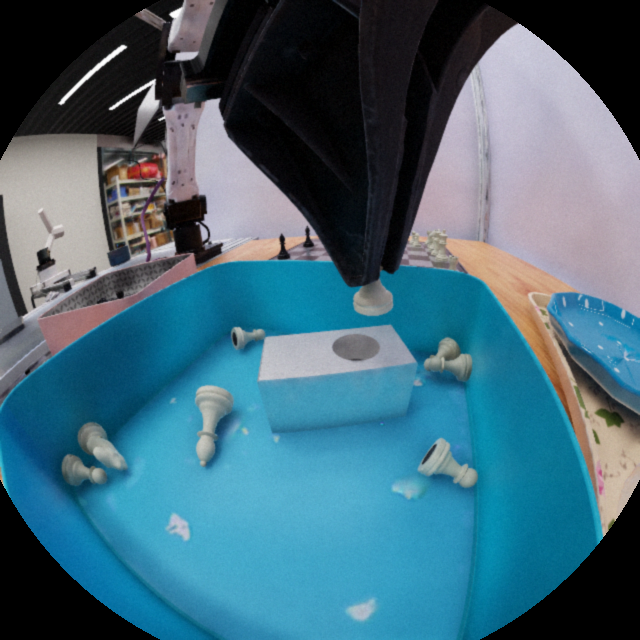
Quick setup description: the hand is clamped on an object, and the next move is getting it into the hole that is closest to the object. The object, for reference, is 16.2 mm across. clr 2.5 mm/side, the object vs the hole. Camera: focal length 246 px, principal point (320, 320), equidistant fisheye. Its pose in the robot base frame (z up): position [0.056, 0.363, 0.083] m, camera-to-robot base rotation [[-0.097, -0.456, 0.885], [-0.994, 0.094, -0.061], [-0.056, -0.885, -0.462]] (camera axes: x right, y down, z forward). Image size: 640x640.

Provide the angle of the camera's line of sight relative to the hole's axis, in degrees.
56.1 degrees
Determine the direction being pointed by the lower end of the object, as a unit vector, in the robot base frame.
[0.05, -0.10, -0.99]
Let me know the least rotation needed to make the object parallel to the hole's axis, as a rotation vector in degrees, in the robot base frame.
[6, 3, 0]
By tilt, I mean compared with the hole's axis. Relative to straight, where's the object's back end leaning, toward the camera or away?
It's leaning toward the camera.
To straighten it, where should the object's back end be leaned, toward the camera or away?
It should be leaned away from the camera.
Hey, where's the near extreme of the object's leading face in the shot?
(373, 316)
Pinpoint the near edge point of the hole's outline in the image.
(354, 360)
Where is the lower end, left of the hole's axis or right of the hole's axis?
right
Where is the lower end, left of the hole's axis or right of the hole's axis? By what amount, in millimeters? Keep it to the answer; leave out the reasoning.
right, 7 mm
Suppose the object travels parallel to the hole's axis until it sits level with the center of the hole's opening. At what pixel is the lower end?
(371, 344)
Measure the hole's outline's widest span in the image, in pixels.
48 px
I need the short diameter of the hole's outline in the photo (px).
27 px
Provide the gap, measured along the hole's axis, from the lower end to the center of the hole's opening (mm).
19 mm
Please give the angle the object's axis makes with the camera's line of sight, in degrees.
61.3 degrees
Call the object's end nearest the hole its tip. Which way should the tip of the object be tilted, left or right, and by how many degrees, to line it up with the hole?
Left, 5.0 degrees
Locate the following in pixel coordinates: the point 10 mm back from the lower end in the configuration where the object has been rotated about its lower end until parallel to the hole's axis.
(374, 283)
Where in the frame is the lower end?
(373, 306)
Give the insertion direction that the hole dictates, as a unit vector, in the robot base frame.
[0.00, 0.00, -1.00]
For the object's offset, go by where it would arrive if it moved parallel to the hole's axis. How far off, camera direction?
2 mm too far from the camera.
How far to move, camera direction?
2 mm toward the camera.
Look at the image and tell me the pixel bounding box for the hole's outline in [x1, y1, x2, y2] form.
[332, 334, 379, 360]
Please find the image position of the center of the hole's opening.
(356, 346)
